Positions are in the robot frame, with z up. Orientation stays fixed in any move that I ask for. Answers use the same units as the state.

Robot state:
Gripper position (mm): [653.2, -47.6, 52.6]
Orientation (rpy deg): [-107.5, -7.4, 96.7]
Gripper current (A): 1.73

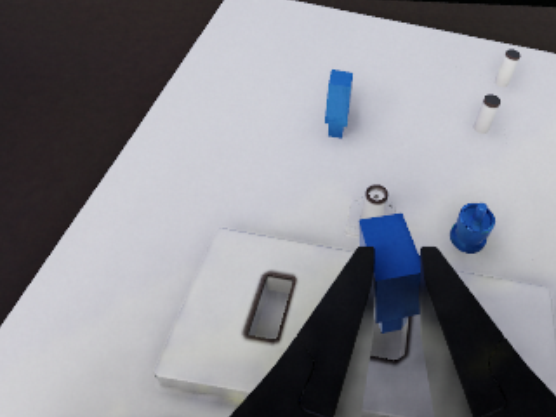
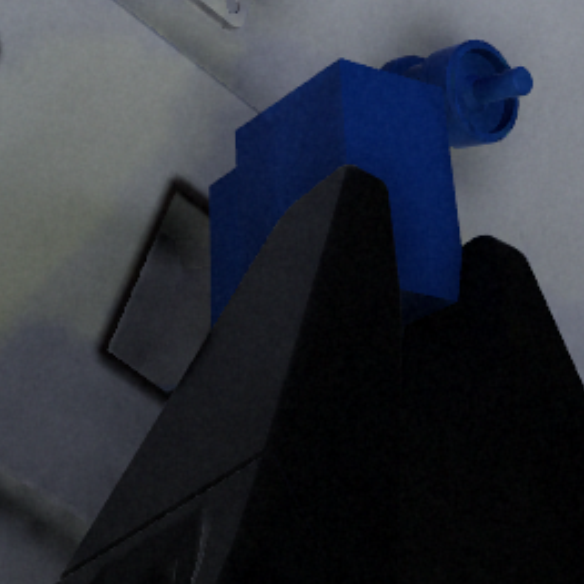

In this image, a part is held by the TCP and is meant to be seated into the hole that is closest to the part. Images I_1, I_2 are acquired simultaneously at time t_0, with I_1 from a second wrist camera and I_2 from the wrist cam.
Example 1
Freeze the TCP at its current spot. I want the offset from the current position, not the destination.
[0.0, 0.0, 0.0]
